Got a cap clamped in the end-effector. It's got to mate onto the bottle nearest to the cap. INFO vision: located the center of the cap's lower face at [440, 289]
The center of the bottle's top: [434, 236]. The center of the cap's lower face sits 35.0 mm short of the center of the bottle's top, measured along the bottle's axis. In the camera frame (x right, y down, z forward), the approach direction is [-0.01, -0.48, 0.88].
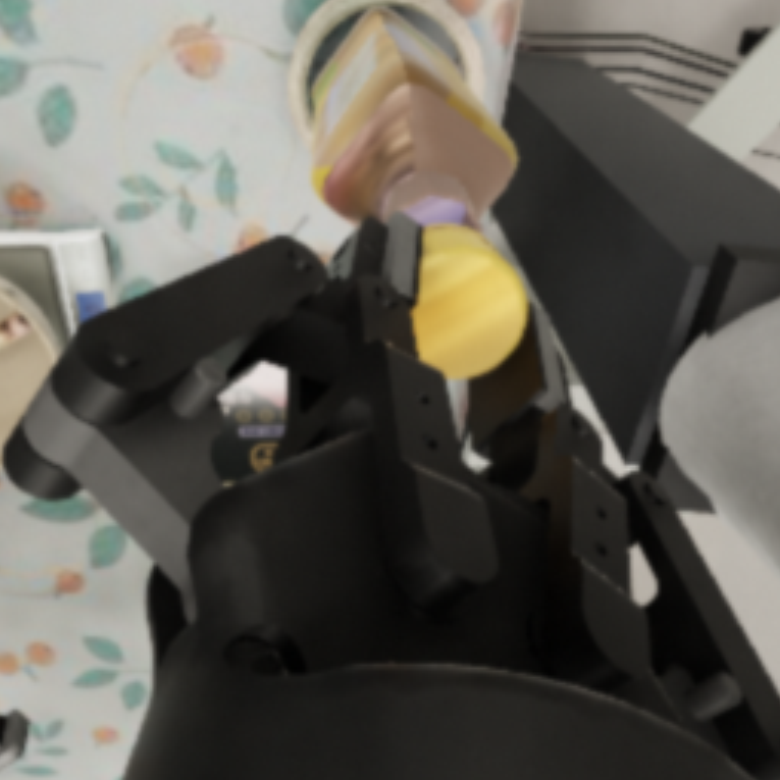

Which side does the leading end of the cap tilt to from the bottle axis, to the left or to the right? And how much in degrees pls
7 degrees left

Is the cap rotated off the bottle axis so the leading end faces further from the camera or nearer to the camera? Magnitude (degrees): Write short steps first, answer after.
Leading end at [440, 289]
20 mm back along its center line: [458, 313]
If it were straight, that would be at [452, 328]
The difference has a component of 11.3 px nearer to the camera
At about 3.95 px/mm, that's 11.3 / 3.95 = 2.9 mm
Its back end leans asin(2.9 / 20) = 8° that way, so its leading end points further from the camera
Final answer: 8 degrees further

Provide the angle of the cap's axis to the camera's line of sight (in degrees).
19

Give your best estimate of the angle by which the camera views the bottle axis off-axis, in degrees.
23

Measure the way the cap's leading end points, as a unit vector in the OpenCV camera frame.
[-0.07, -0.32, 0.95]

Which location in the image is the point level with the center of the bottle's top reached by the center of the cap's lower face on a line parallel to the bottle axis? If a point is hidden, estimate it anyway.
[424, 236]
